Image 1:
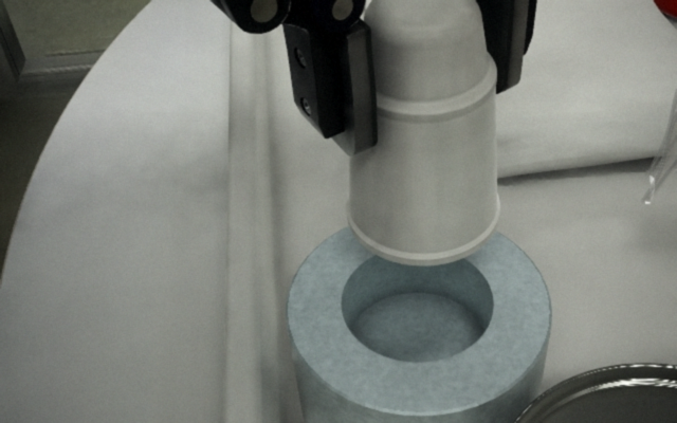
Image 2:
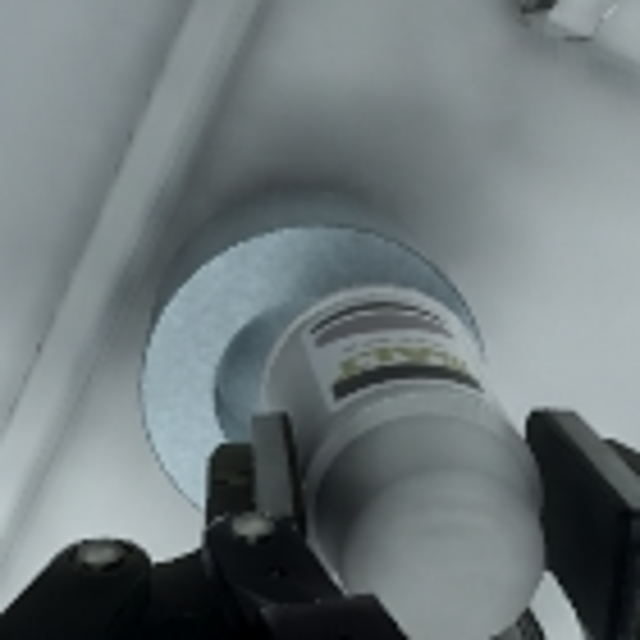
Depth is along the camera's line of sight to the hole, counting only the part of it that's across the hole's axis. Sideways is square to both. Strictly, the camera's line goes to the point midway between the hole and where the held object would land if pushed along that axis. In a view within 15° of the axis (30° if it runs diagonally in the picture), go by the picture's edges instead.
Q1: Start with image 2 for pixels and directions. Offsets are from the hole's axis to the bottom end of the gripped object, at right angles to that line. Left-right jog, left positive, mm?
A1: 12 mm

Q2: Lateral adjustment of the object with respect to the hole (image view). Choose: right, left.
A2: Left

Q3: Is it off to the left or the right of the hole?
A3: right

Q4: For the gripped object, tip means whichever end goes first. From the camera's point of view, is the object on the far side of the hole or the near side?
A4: The near side

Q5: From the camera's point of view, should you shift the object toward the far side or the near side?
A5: The far side
